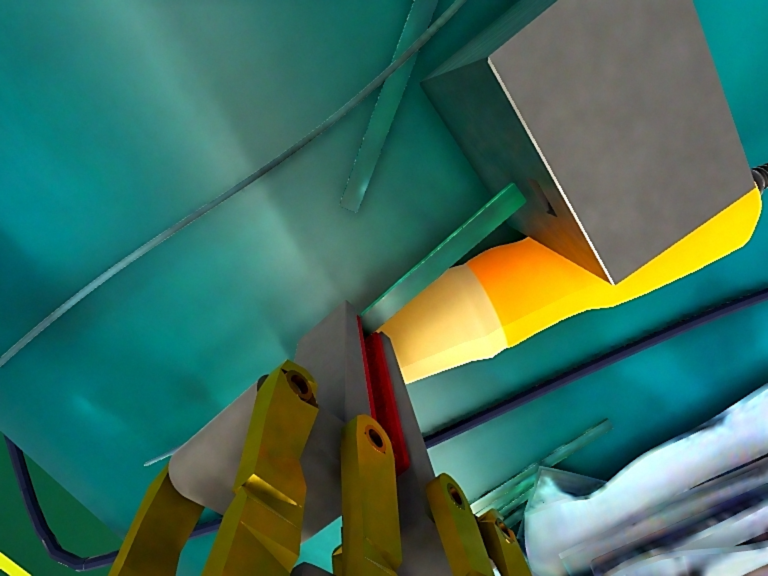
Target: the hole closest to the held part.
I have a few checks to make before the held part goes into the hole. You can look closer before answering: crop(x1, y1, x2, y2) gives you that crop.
crop(450, 130, 590, 270)
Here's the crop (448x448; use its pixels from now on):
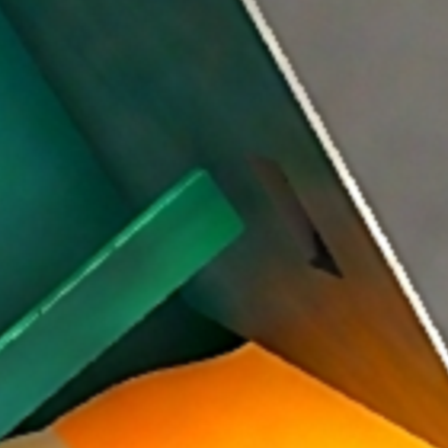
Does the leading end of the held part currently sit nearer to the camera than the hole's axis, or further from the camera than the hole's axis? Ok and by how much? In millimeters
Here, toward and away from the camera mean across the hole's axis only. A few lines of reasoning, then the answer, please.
Leading end at (223, 196), hole at (293, 215)
Gap along the axis ≈ 1.9 mm
Pushed straight in, it lands at (239, 184)
Its miss has a component of 23.9 px further from the camera
Scale that way ≈ 3.06 px/mm
Offset = 23.9 / 3.06 = 7.8 mm
Final answer: Further, 7.8 mm
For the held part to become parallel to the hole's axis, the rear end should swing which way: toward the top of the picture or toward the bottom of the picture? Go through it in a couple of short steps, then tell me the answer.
Leading end at (223, 196)
20 mm back along its center line: (62, 335)
If it were straight, that would be at (54, 323)
The difference has a component of 14.0 px toward the bottom of the picture
At about 10.08 px/mm, that's 14.0 / 10.08 = 1.4 mm
Its rear end leans asin(1.4 / 20) = 4° that way, so its leading end points toward the top of the picture
Final answer: Up
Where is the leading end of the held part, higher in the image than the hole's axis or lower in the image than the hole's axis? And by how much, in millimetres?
Higher, 5.3 mm
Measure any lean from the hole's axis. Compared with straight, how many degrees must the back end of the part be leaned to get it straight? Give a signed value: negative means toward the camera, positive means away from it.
-4°
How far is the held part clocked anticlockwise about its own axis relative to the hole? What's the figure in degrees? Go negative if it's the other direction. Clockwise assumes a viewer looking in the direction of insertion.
-5
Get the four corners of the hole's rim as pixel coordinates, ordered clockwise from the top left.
(241, 150), (276, 161), (345, 280), (308, 264)
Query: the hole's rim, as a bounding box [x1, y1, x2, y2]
[241, 150, 345, 280]
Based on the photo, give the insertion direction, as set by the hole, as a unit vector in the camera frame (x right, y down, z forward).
[0.79, -0.60, -0.13]
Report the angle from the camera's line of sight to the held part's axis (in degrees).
80 degrees
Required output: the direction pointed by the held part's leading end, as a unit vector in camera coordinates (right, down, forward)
[0.74, -0.65, -0.20]
